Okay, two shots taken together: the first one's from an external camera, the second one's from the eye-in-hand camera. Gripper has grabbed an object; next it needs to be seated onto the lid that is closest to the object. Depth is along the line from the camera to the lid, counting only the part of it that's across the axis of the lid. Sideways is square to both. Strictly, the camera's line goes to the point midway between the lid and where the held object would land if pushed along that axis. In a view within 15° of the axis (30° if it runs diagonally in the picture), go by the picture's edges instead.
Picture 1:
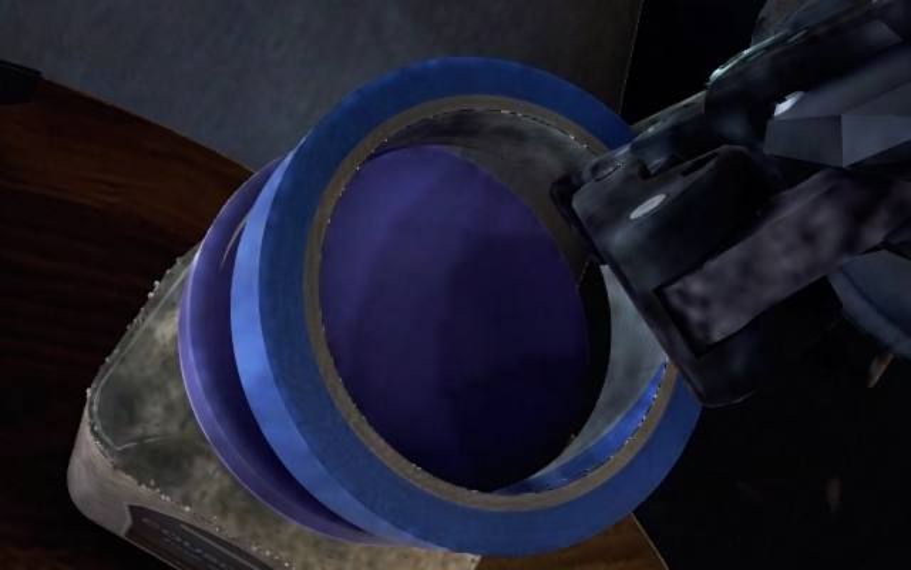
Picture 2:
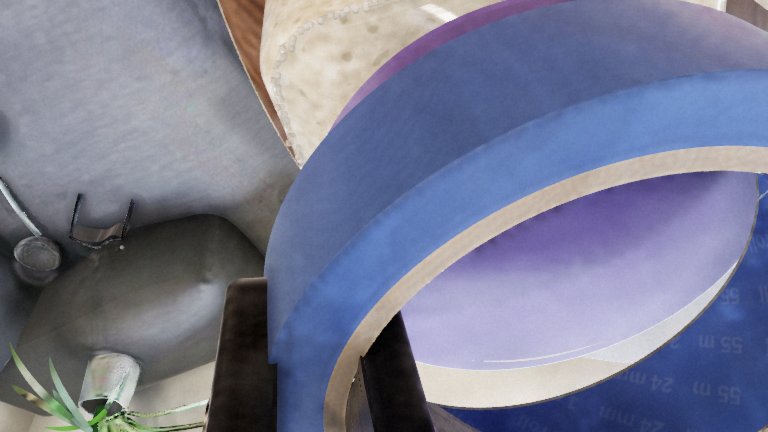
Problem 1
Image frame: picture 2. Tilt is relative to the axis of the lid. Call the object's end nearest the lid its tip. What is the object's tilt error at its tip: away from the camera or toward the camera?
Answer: The tip is off by 4.8° away from the camera.

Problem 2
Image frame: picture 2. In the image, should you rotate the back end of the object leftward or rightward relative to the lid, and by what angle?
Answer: Leftward, 6.2°

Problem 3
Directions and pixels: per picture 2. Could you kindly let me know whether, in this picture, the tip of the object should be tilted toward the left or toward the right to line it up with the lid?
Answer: The tip should be tilted toward the right.

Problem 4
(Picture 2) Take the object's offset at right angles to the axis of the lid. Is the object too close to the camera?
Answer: Yes.

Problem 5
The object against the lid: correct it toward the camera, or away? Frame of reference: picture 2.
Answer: away

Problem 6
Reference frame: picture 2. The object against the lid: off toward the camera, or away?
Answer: toward the camera

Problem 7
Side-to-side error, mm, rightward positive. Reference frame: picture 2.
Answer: -1.4 mm

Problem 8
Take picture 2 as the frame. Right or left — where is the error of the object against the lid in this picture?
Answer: Left
